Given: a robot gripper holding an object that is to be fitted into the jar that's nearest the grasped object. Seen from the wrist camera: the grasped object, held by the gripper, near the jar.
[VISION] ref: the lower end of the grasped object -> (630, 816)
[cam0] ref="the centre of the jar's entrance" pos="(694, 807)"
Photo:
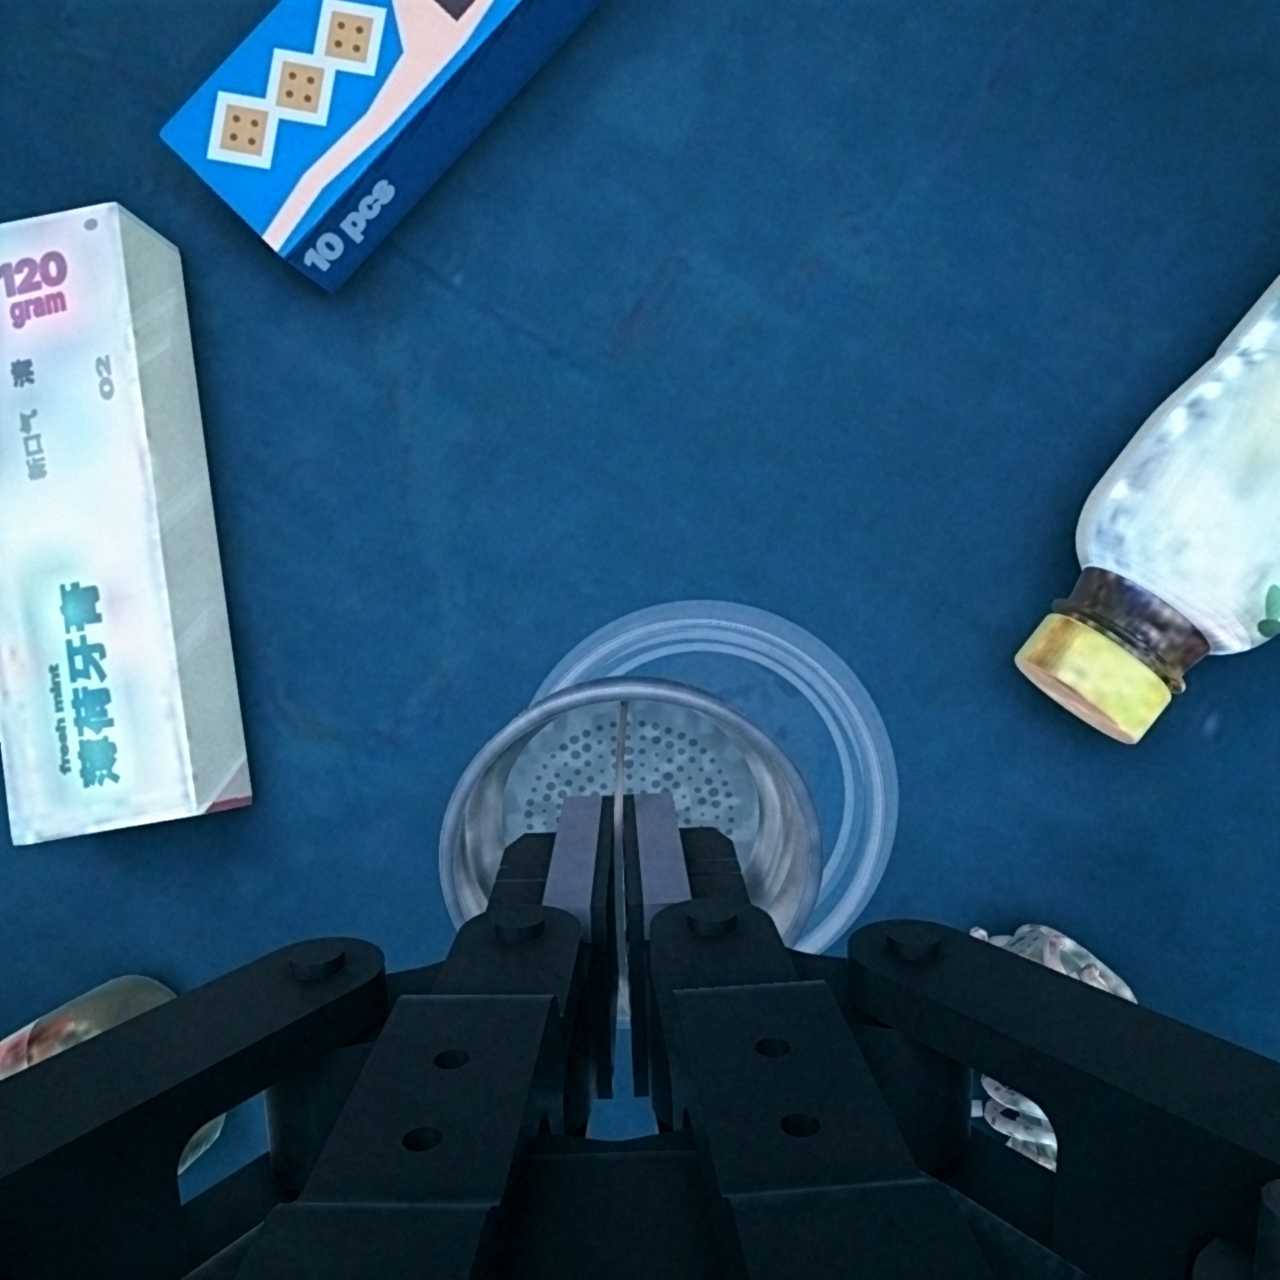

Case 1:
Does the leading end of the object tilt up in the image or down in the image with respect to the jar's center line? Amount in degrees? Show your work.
Leading end at (630, 816)
10 mm back along its center line: (631, 849)
If it were straight, that would be at (622, 825)
The difference has a component of 24.3 px down in the image
At about 7.29 px/mm, that's 24.3 / 7.29 = 3.3 mm
Its tail end leans asin(3.3 / 10) = 19° that way, so its leading end points up in the image
Final answer: up, 19°

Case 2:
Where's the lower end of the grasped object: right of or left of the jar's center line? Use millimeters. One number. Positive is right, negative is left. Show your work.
Leading end at (630, 816), jar at (694, 807)
Gap along the axis ≈ 12.6 mm
Pushed straight in, it lands at (638, 806)
Its miss has a component of 55.5 px left
Scale that way ≈ 6.38 px/mm
Offset = 55.5 / 6.38 = 8.7 mm
Final answer: -8.7

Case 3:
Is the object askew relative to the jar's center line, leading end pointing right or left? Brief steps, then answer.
Leading end at (630, 816)
10 mm back along its center line: (631, 849)
If it were straight, that would be at (622, 825)
The difference has a component of 8.1 px right
At about 7.22 px/mm, that's 8.1 / 7.22 = 1.1 mm
Its tail end leans asin(1.1 / 10) = 6° that way, so its leading end points left
Final answer: left

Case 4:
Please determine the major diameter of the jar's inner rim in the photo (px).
344 px

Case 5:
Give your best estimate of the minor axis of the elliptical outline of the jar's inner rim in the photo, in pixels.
332 px

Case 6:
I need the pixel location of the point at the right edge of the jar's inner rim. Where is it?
(868, 809)

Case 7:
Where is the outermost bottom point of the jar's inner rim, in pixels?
(694, 980)

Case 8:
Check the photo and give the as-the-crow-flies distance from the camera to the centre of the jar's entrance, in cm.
18.6 cm

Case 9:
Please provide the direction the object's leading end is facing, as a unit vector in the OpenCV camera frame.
[-0.02, -0.31, 0.95]

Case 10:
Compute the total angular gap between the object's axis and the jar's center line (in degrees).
21°
